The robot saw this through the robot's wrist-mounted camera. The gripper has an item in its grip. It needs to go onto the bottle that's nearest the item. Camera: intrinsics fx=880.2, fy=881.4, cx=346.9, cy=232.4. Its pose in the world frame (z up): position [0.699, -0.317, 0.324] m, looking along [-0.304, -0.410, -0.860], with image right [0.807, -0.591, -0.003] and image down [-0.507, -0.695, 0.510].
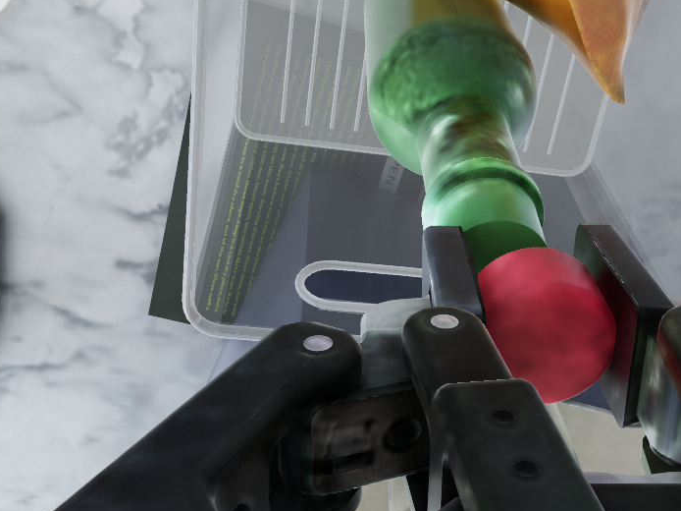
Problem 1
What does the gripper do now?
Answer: Swing the item's back end 2.8° left and 3.7° away from the camera, pivoting on its leading end. Shift the item 4 mm left and 1 mm away from the camera. Then slide it straight on.

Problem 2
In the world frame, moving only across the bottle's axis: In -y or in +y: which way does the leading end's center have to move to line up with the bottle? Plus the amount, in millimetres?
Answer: 0 mm

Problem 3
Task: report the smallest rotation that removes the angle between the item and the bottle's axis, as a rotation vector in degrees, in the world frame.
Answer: [3, -4, 0]

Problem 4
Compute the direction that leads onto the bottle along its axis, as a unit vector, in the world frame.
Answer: [0.00, 0.00, -1.00]
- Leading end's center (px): x=529, y=306
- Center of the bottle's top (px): x=496, y=267
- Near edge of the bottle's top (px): x=483, y=222
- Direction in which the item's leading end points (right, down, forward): [-0.02, -0.44, 0.90]

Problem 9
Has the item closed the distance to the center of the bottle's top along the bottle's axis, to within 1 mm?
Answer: No
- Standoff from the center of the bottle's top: 16 mm
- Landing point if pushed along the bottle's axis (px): x=515, y=258
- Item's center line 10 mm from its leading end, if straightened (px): x=540, y=340
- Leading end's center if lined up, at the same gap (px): x=508, y=316
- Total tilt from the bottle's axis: 4.7°
